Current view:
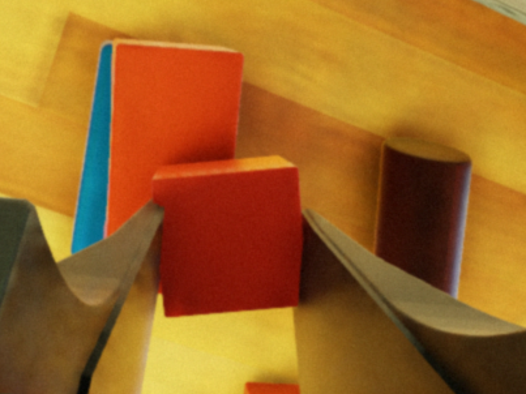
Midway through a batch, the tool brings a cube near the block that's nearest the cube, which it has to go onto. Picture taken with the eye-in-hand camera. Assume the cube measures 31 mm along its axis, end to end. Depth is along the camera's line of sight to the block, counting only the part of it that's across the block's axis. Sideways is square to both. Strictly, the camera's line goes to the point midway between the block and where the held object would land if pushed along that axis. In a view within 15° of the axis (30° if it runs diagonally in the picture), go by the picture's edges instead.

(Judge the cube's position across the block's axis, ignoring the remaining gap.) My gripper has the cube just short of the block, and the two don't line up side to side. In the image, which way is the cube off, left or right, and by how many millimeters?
Right, 6.2 mm

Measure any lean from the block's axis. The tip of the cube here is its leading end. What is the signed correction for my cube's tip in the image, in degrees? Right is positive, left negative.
-2.8°

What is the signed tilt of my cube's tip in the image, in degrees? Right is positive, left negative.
2.8°

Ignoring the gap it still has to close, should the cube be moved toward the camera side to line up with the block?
Yes

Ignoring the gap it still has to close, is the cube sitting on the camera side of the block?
No

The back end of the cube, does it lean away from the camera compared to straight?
No

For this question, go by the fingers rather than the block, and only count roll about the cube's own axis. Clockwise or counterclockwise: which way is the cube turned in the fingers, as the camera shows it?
counterclockwise

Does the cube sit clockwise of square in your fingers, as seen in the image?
No

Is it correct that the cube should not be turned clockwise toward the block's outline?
No

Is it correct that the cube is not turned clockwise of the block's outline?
Yes
